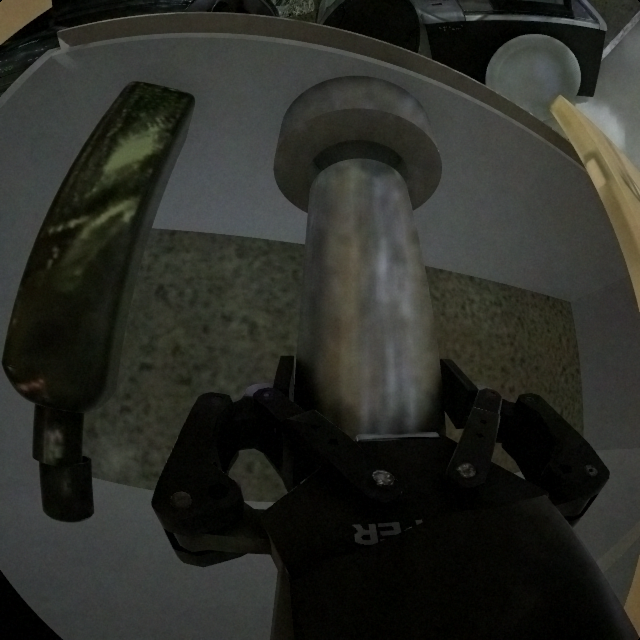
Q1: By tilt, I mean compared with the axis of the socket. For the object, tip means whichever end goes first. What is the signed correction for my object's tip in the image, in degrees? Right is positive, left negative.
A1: 2°

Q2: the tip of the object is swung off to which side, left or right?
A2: left

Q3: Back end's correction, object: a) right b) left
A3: b

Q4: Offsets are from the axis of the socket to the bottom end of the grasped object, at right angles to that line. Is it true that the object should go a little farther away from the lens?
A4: No

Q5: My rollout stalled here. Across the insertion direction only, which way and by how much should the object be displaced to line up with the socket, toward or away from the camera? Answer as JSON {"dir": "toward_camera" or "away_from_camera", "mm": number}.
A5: {"dir": "toward_camera", "mm": 4}

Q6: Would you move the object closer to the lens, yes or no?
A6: Yes

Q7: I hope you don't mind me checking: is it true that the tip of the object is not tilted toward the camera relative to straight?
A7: Yes

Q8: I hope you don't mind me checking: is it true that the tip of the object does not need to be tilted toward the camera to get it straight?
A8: No

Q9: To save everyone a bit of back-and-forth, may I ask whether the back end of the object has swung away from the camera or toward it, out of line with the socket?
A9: Toward
